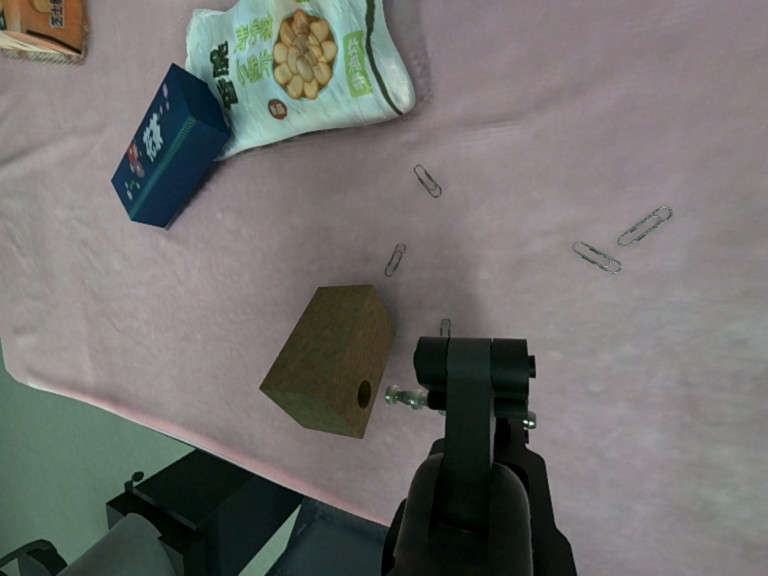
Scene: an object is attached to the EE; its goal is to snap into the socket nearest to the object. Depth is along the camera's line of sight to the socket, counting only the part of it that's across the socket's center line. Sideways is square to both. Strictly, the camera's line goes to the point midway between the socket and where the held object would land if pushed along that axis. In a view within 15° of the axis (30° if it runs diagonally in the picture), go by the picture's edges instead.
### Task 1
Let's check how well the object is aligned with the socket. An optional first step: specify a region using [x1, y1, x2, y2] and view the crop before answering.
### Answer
[350, 350, 460, 460]
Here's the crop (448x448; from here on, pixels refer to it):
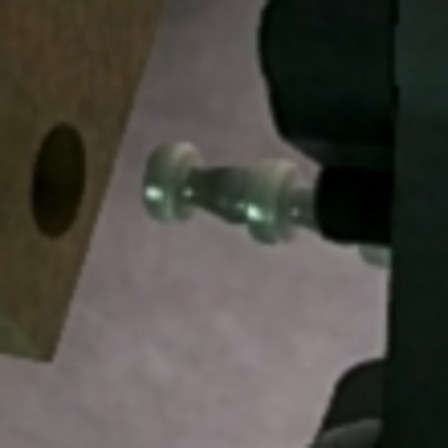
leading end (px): (158, 180)
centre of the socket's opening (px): (59, 180)
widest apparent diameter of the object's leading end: 81 px
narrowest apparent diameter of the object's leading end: 36 px
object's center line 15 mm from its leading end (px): (249, 196)
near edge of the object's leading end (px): (140, 177)
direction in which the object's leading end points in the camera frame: [-0.86, 0.01, 0.50]
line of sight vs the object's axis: 62 deg

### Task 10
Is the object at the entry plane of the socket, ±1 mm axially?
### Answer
no
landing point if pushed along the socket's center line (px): (66, 169)

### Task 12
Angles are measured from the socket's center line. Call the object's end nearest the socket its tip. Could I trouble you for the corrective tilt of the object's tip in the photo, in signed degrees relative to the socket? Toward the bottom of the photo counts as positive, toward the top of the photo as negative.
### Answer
+3°

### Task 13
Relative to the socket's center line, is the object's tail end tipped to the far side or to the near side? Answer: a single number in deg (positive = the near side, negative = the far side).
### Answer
5

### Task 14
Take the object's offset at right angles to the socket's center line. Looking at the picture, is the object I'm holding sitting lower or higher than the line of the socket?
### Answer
higher

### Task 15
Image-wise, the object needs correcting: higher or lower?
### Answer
Lower
